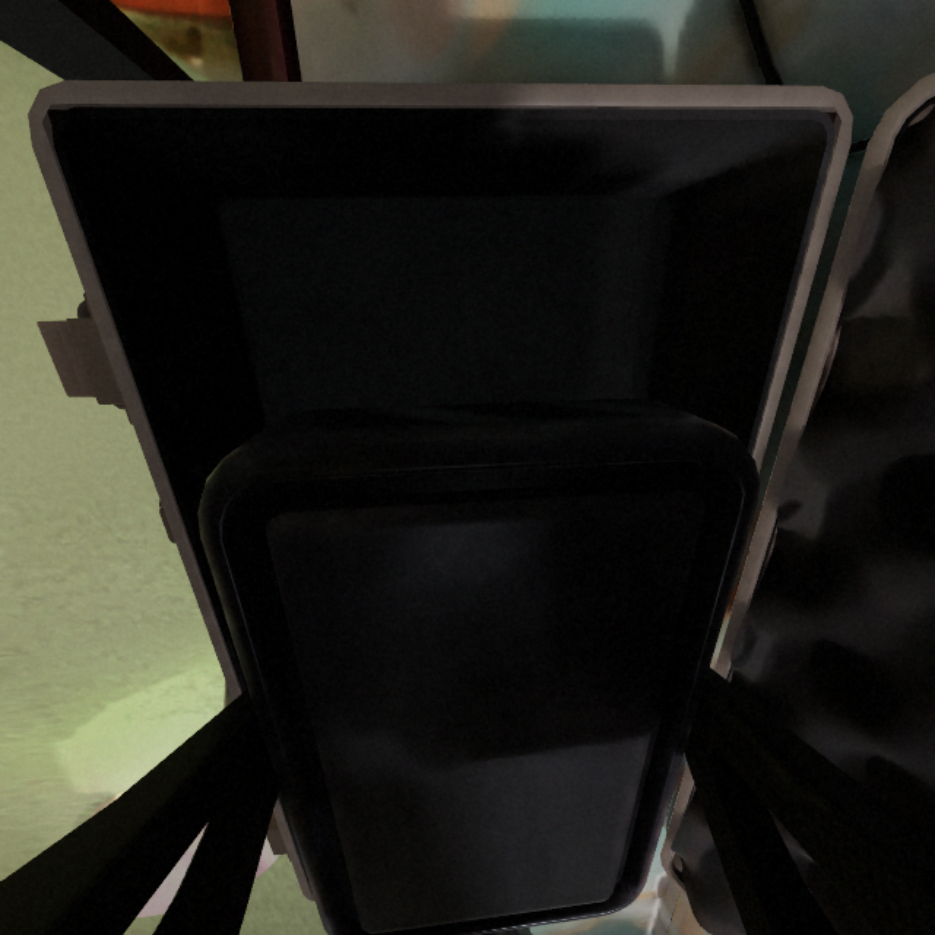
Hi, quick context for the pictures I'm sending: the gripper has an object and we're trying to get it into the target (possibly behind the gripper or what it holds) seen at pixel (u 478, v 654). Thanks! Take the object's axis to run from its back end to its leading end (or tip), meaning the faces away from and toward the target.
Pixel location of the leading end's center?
(480, 686)
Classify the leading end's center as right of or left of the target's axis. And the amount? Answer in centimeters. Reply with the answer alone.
left, 0.04 cm
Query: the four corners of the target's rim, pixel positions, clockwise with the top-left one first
(48, 114), (837, 116), (642, 860), (315, 899)
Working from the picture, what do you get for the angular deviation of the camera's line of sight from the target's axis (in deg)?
48°
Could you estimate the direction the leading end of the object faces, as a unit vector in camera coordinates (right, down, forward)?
[-0.09, -0.37, 0.92]
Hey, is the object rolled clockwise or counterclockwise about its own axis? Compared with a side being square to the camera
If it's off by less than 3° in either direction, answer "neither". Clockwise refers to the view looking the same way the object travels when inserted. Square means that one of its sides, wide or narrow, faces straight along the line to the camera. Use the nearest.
clockwise
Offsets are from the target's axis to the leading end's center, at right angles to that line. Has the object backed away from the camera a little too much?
No
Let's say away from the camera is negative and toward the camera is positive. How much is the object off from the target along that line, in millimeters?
+7.7 mm
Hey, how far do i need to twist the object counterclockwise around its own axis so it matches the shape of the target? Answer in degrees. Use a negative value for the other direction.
1
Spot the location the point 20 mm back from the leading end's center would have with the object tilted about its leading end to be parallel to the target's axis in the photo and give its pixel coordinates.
(491, 772)
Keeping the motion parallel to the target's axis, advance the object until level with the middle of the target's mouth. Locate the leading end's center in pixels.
(474, 635)
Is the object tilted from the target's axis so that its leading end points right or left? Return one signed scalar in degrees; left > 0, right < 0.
1
